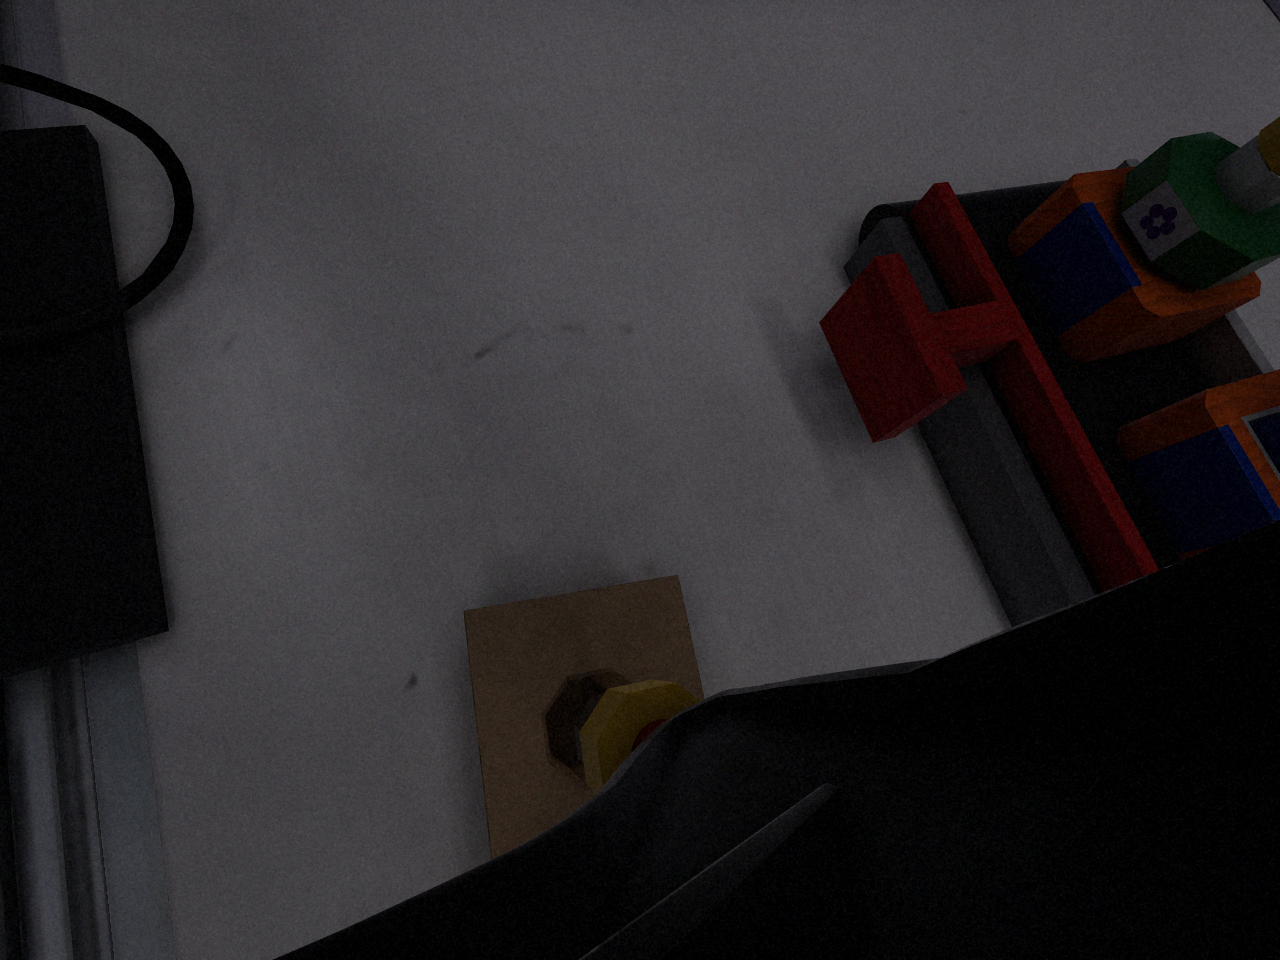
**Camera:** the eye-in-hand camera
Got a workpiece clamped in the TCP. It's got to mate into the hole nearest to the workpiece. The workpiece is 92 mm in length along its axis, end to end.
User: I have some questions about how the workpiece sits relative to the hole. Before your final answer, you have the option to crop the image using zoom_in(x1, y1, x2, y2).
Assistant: zoom_in(470, 660, 680, 870)
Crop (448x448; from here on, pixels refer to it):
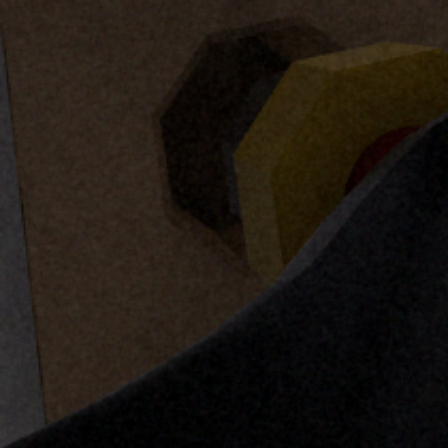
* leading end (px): (305, 154)
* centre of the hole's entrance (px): (272, 142)
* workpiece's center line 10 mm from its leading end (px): (336, 168)
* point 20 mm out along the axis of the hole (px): (301, 150)
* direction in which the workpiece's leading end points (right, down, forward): [-0.31, 0.25, 0.92]
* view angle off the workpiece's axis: 17 deg
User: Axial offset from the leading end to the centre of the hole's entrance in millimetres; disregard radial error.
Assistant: Hard to tell from nearly end-on: probably 17 to 34 mm. A look from the side would help.
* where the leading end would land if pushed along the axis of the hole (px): (270, 143)
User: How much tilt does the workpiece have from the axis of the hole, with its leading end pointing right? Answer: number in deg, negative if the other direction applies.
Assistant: -6
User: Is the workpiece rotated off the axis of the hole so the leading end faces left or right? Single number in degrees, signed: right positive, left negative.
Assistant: -6
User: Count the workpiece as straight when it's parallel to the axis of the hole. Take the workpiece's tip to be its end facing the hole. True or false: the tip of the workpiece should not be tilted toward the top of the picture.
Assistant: True
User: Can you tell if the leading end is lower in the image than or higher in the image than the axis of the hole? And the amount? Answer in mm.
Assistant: 0 mm
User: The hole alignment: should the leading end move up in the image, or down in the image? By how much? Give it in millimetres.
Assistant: 0 mm
